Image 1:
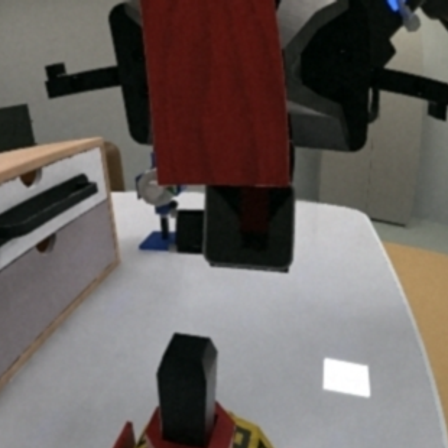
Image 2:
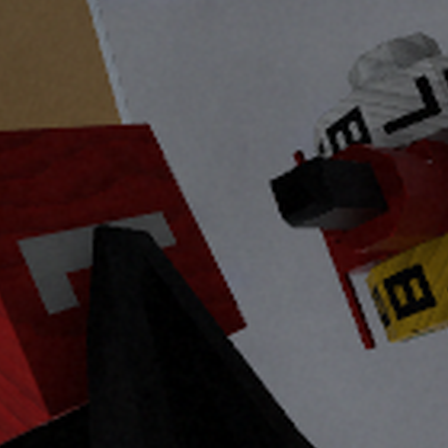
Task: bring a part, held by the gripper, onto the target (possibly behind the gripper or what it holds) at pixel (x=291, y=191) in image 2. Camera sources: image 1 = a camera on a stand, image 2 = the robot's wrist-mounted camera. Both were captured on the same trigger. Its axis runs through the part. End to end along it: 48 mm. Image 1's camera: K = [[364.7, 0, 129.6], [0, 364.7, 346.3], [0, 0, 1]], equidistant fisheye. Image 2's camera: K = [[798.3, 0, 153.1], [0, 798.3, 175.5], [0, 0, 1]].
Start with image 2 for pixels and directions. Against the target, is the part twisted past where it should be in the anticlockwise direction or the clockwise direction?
anticlockwise

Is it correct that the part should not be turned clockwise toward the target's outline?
No

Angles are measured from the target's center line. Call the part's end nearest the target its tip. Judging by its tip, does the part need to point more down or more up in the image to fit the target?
down

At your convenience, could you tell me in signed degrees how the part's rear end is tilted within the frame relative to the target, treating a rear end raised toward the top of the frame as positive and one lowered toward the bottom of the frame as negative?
-7.8°

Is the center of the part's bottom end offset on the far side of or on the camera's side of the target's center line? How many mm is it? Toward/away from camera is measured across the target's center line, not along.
5 mm to the far side

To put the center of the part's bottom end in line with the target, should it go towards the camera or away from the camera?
towards

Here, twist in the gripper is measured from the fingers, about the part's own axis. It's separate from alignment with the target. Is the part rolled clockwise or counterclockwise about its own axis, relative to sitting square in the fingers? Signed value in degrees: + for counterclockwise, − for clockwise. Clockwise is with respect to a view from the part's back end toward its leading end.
-0.1

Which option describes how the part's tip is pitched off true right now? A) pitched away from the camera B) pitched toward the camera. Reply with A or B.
A

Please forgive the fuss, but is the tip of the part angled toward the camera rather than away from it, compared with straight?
No

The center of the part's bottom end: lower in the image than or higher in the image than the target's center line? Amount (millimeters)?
11 mm lower
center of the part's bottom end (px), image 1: (233, 179)
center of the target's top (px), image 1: (186, 345)
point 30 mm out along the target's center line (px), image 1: (180, 217)
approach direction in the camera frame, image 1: [0.12, 0.78, 0.61]
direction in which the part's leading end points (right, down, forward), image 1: [0.09, 0.88, 0.47]
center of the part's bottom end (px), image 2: (160, 244)
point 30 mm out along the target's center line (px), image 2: (201, 185)
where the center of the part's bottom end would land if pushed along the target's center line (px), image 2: (272, 242)
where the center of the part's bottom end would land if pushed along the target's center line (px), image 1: (230, 330)
